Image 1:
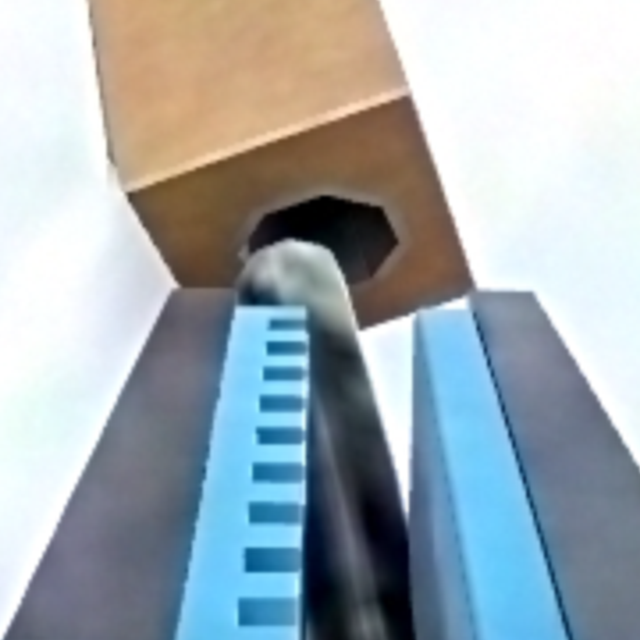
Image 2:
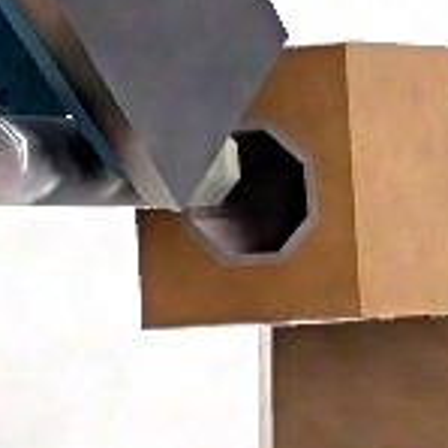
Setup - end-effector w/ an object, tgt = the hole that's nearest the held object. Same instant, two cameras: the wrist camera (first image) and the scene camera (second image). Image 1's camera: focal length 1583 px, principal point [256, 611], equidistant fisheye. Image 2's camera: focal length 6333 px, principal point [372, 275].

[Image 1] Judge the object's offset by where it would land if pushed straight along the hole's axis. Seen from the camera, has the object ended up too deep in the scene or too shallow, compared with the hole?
Too shallow
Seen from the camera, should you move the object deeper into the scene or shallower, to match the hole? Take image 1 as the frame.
Deeper
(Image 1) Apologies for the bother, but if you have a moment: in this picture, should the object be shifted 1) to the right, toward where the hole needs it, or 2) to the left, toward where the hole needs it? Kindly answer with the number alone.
1
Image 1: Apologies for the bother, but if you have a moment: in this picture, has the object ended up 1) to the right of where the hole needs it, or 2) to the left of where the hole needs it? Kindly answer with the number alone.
2
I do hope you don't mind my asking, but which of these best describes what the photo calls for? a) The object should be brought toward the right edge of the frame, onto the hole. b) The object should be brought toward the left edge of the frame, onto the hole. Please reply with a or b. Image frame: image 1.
a
